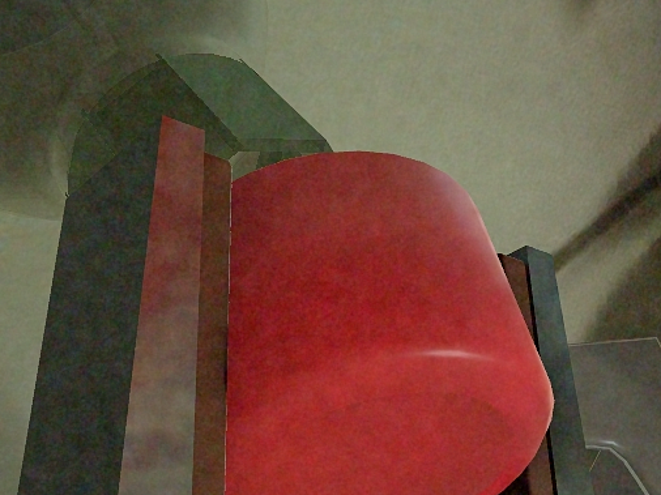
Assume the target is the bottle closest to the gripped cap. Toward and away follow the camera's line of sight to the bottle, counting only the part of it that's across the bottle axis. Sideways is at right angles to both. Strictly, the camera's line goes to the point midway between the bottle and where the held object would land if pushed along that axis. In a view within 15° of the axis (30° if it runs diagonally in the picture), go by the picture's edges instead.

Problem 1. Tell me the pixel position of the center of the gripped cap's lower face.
(314, 259)
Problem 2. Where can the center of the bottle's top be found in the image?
(253, 245)
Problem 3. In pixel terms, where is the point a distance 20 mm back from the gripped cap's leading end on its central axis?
(364, 446)
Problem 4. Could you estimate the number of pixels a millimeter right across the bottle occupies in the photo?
10.0
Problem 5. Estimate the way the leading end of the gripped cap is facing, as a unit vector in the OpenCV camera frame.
[-0.26, -0.71, 0.65]
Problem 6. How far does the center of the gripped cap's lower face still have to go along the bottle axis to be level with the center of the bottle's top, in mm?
10 mm
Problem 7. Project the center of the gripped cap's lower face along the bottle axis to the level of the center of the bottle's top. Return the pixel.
(264, 203)
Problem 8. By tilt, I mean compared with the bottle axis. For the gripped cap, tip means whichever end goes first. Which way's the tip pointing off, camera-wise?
Toward the camera.
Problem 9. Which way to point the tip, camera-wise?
Away from the camera.
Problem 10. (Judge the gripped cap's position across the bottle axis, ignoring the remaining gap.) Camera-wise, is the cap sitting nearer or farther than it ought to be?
nearer
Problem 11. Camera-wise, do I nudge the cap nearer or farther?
farther
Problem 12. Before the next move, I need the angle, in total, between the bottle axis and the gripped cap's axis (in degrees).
20°
